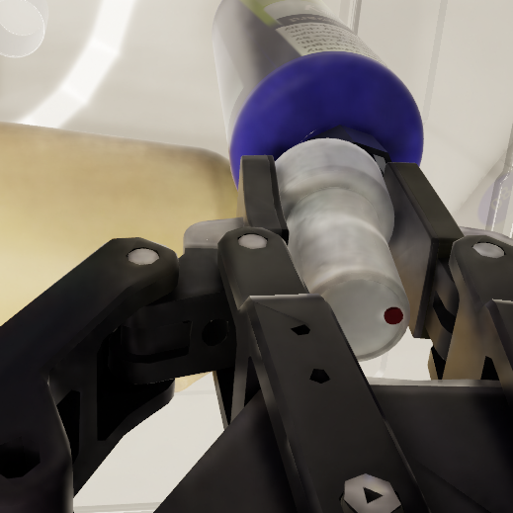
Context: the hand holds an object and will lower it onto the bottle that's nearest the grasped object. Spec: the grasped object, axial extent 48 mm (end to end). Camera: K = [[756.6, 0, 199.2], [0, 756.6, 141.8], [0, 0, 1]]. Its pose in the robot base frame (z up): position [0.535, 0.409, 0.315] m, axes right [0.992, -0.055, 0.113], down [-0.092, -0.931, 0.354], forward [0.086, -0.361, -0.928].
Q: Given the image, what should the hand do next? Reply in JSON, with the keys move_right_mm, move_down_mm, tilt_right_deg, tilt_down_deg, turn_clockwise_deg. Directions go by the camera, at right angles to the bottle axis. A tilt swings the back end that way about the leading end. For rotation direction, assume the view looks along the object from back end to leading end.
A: {"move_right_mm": 7.7, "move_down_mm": -0.2, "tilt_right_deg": 6, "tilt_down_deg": -2, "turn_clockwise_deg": 0}
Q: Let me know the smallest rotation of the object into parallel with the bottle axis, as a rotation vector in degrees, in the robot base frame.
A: [-1, 6, 0]
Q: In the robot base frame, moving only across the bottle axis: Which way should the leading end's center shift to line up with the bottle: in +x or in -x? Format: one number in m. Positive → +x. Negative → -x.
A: 0.0077
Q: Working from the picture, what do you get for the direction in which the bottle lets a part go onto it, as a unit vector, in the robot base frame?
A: [0.00, 0.00, -1.00]
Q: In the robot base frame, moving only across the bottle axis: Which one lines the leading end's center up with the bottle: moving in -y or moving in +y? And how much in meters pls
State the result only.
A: -y, 0.0002 m
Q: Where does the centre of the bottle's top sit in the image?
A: (352, 187)
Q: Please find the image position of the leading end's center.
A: (322, 193)
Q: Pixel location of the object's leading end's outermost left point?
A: (261, 193)
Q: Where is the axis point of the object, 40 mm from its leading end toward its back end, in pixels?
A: (357, 293)
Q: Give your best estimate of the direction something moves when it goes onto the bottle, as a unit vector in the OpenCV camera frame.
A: [-0.11, -0.35, 0.93]
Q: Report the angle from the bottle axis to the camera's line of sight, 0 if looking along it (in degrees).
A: 30 degrees
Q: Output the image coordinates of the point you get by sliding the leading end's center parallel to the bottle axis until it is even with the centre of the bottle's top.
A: (320, 190)
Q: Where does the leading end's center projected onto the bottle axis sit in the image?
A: (355, 191)
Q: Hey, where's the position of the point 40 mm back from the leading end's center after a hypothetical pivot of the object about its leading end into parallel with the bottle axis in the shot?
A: (381, 286)
